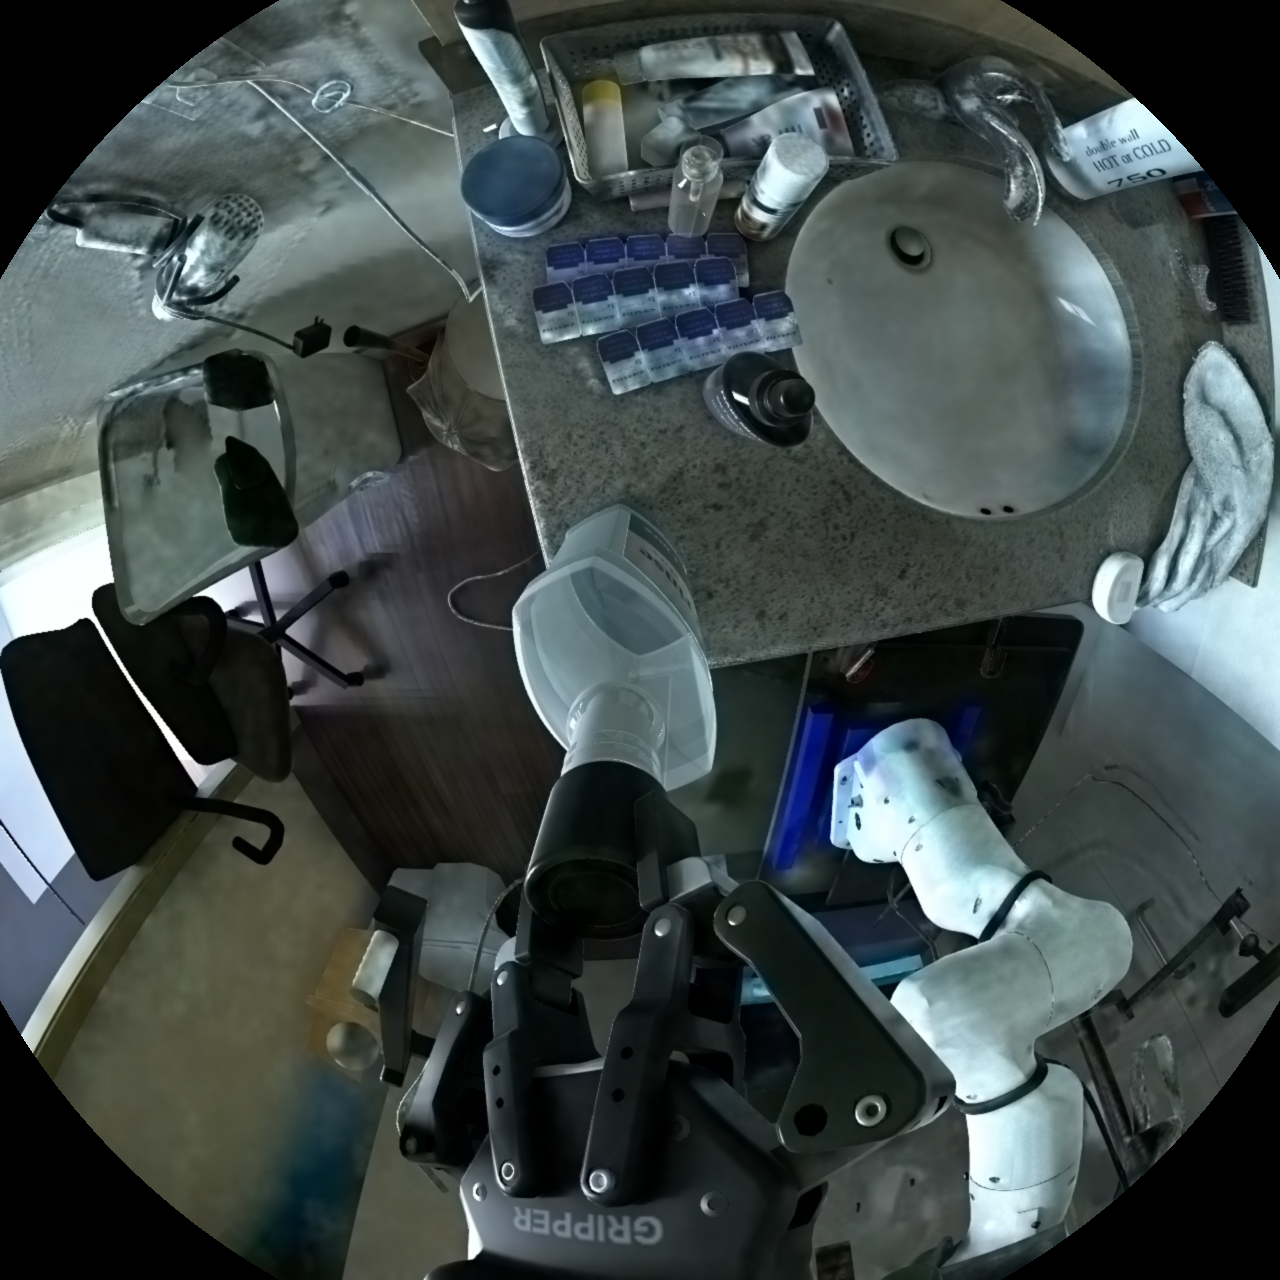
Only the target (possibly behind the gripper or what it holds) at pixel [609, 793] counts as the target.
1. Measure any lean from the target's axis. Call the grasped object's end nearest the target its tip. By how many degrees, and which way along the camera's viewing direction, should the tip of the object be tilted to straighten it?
4° toward the camera

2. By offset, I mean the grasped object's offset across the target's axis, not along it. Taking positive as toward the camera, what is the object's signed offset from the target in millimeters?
+1.6 mm

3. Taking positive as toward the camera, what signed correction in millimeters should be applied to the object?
-1.6 mm

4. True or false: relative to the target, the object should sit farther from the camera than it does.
True

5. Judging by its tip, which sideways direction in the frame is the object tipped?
Right
